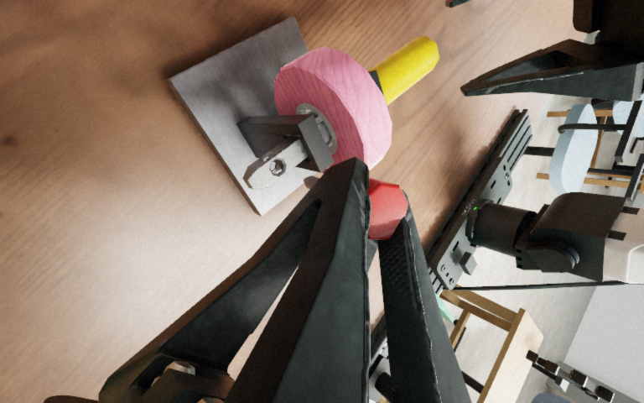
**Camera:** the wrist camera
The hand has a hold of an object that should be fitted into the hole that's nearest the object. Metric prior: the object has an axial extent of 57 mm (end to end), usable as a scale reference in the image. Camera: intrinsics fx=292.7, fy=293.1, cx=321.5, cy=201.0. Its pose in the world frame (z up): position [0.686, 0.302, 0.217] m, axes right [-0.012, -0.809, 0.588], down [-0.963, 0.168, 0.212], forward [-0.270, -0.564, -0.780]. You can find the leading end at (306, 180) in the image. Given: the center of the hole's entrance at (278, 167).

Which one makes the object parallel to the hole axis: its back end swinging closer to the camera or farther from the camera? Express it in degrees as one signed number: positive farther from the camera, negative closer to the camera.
12

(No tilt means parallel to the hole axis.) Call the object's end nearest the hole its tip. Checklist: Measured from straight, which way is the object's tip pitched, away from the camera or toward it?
The tip is pitched 12° away from the camera.

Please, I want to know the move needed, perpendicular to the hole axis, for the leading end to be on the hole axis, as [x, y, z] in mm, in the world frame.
[2.7, -0.1, 0.0]
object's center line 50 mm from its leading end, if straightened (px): (398, 206)
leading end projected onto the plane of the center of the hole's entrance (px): (278, 172)

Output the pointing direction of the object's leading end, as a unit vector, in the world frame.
[-0.03, -0.21, -0.98]
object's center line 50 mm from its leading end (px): (370, 206)
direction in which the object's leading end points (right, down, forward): [-0.41, -0.21, 0.89]
